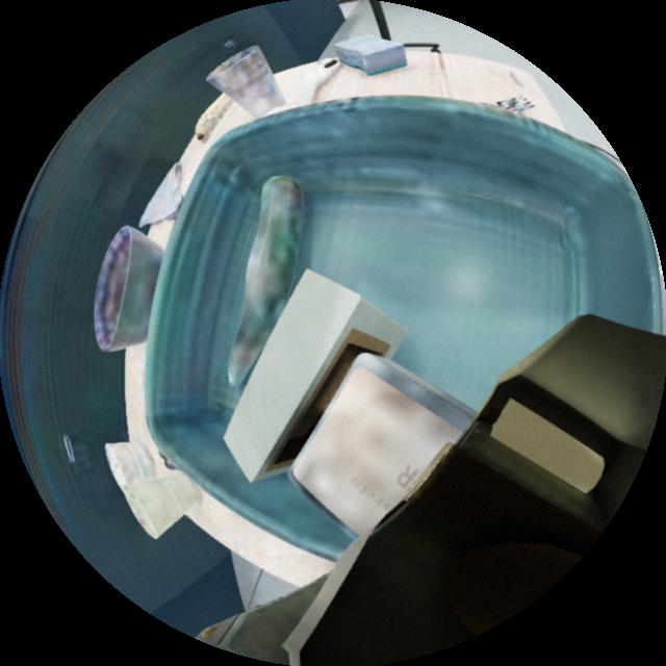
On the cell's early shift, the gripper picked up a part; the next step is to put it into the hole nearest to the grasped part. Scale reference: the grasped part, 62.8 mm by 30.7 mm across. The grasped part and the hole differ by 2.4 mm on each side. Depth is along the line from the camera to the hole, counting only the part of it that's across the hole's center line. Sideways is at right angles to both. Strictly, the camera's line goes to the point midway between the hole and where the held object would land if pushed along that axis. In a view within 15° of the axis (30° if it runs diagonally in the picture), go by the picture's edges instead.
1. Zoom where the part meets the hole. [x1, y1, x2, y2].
[210, 280, 460, 530]
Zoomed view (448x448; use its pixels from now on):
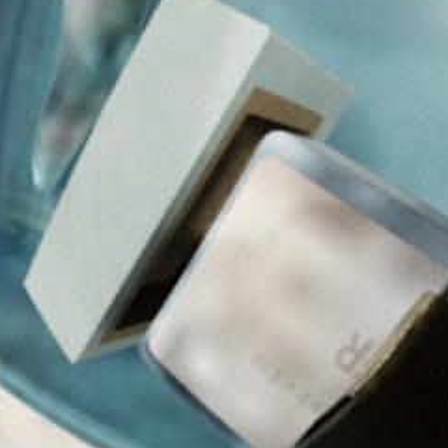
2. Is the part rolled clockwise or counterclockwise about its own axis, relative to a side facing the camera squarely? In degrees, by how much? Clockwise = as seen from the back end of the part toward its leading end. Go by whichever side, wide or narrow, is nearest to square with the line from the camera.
counterclockwise, 24 deg
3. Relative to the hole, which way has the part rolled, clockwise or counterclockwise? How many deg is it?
clockwise, 1 deg
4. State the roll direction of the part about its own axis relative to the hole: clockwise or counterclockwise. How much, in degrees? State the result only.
clockwise, 1 deg
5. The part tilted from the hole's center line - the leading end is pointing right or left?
left
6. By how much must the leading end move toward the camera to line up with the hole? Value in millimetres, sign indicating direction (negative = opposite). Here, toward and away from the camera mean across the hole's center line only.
-6.9
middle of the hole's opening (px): [214, 234]
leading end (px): [229, 246]
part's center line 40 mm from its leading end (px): [367, 350]
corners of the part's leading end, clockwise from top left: [266, 126], [316, 141], [204, 319], [134, 348]
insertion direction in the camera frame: [-0.67, -0.48, 0.57]
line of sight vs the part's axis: 70 deg
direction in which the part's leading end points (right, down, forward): [-0.71, -0.44, 0.55]
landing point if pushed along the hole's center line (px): [207, 225]
